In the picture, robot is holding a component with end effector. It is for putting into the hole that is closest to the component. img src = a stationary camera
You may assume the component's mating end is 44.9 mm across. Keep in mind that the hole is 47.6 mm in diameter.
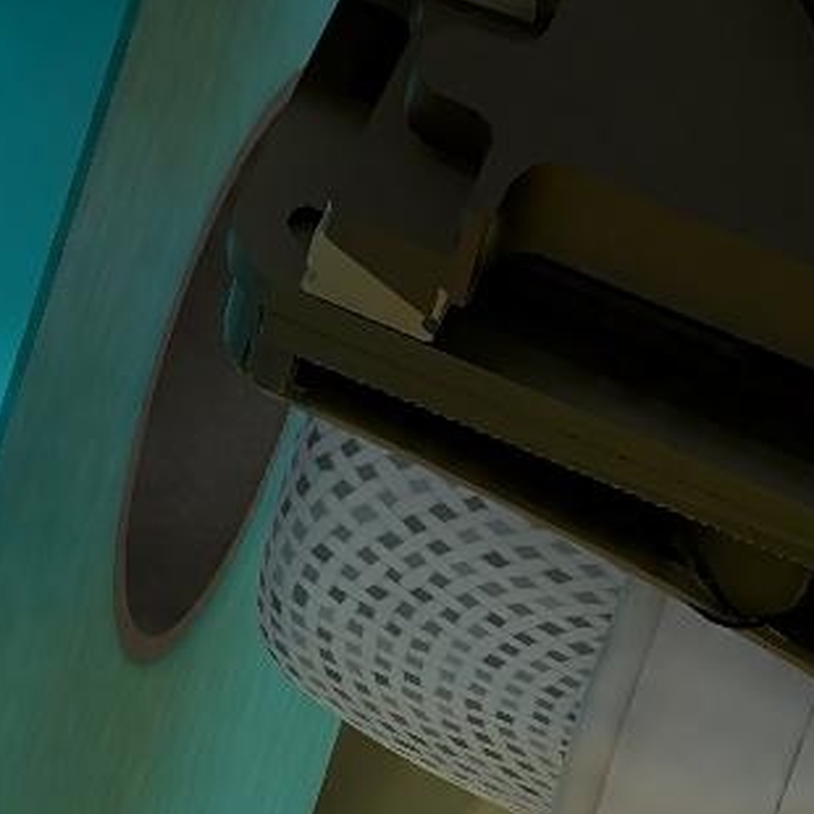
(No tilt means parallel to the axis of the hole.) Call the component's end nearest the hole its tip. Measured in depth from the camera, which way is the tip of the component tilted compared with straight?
Toward the camera

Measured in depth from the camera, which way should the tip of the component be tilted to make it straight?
Away from the camera

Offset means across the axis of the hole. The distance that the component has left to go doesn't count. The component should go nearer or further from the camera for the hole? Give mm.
Further, 4 mm.

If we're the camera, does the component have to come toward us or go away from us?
away from us

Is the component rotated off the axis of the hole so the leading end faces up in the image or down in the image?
up

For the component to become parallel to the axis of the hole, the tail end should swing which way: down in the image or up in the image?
up

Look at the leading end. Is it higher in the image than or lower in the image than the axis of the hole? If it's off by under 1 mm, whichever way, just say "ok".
lower
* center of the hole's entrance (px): (236, 363)
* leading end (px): (308, 435)
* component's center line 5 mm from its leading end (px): (364, 457)
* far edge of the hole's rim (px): (297, 384)
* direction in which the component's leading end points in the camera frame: [-0.93, -0.35, 0.13]
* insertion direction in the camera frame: [-0.93, -0.29, 0.21]
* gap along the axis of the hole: 8 mm
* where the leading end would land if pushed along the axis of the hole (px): (212, 405)
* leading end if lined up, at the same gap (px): (331, 393)
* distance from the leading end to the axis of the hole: 5 mm
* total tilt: 6°
